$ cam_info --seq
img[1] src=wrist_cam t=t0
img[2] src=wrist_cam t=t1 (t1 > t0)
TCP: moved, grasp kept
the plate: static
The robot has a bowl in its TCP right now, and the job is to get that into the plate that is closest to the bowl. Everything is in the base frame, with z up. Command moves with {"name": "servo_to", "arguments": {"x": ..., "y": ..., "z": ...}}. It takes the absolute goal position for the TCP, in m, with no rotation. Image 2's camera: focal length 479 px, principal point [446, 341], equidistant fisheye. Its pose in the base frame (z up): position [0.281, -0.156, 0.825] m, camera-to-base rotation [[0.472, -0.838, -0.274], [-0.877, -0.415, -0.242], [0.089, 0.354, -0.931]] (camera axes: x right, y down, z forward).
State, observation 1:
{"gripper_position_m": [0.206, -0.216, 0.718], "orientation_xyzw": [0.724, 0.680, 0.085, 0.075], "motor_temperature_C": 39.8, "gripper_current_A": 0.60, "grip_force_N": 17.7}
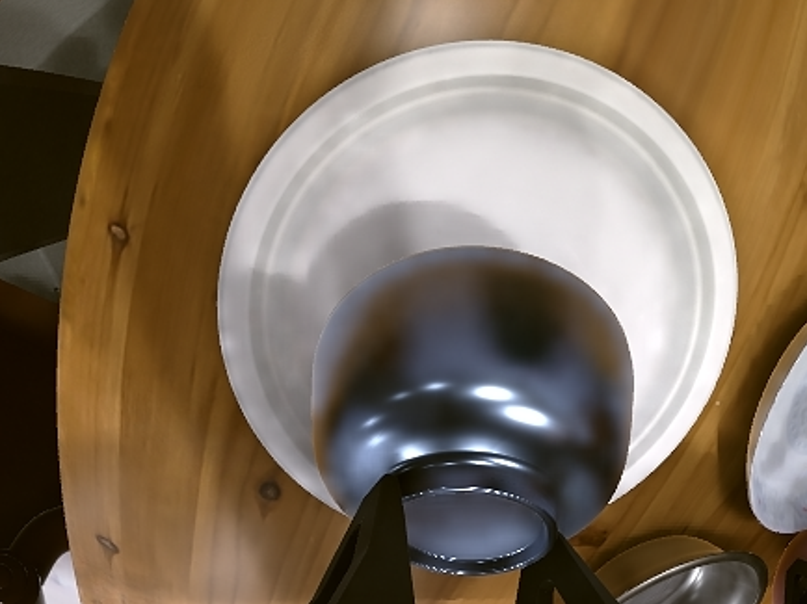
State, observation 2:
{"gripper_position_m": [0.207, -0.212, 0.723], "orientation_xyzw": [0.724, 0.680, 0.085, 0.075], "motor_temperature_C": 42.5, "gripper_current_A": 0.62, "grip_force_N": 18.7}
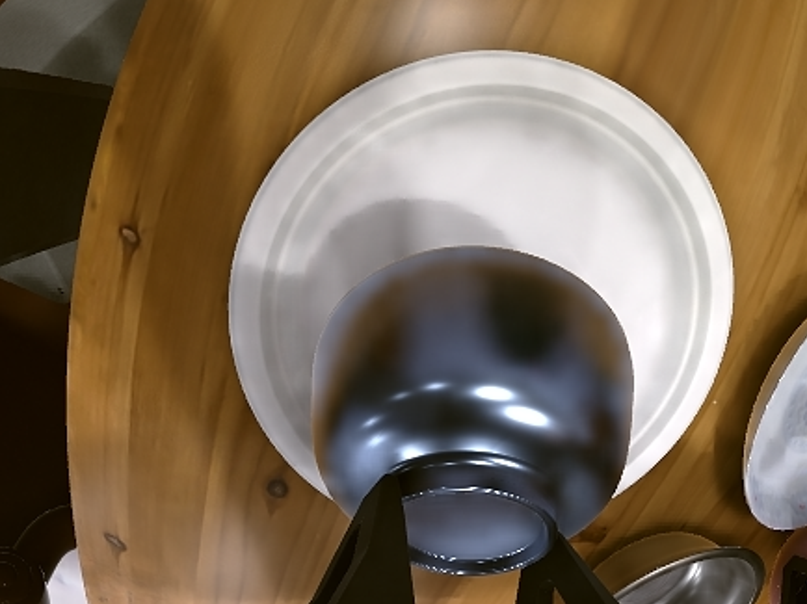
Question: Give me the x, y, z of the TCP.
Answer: [0.207, -0.212, 0.723]

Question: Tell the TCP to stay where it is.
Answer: {"name": "servo_to", "arguments": {"x": 0.207, "y": -0.212, "z": 0.723}}

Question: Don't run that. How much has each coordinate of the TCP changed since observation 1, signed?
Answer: [0.001, 0.004, 0.005]
